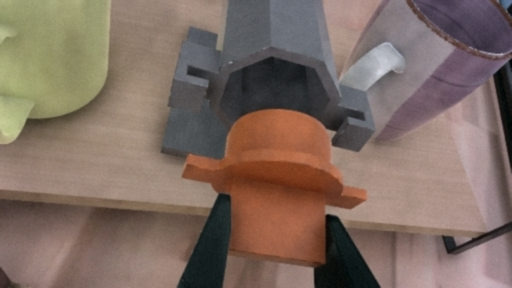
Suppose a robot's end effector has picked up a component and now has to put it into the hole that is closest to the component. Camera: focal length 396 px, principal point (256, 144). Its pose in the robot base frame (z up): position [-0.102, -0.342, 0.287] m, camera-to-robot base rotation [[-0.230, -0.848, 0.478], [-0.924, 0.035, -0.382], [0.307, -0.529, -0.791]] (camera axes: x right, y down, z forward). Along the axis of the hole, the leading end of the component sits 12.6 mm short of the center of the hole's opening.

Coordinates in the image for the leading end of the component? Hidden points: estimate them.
(279, 134)

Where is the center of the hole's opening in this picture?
(274, 102)

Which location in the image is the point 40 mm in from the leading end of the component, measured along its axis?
(273, 240)

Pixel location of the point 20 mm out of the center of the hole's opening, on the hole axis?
(275, 140)

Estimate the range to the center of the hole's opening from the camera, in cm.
15.5 cm

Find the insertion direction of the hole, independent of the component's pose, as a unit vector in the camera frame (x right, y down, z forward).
[0.01, -0.74, 0.68]

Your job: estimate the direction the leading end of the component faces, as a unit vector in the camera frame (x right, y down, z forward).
[0.08, -0.88, 0.47]

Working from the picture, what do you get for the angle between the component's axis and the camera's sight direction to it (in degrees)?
60°

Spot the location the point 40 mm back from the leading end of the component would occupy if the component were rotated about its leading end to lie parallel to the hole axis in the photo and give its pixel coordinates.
(282, 228)

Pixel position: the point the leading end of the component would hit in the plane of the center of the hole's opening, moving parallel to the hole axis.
(278, 111)

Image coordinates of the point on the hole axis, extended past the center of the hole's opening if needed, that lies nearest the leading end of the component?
(274, 125)

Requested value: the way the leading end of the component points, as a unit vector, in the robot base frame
[0.95, -0.28, 0.11]

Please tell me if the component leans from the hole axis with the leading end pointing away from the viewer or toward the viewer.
toward

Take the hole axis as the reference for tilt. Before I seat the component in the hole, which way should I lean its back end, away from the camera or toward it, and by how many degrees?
Toward the camera, by 14 degrees.

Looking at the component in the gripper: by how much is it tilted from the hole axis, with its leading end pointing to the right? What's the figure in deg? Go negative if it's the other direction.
4

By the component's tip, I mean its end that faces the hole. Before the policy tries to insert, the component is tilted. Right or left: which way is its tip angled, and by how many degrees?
Right, 4 degrees

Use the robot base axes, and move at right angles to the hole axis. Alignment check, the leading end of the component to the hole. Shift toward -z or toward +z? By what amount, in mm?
+z, 3.9 mm

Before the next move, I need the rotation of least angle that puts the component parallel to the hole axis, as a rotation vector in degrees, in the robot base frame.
[4, 14, -1]

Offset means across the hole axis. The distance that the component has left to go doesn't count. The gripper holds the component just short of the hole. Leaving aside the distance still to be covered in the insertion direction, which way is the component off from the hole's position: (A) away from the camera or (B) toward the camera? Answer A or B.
A

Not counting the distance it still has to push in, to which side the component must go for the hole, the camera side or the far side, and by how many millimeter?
To the camera side, 4.9 mm.

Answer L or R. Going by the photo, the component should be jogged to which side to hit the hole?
L

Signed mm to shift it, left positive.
1.5 mm

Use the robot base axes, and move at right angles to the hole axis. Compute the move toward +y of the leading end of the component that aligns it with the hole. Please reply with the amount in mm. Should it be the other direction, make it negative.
2.9
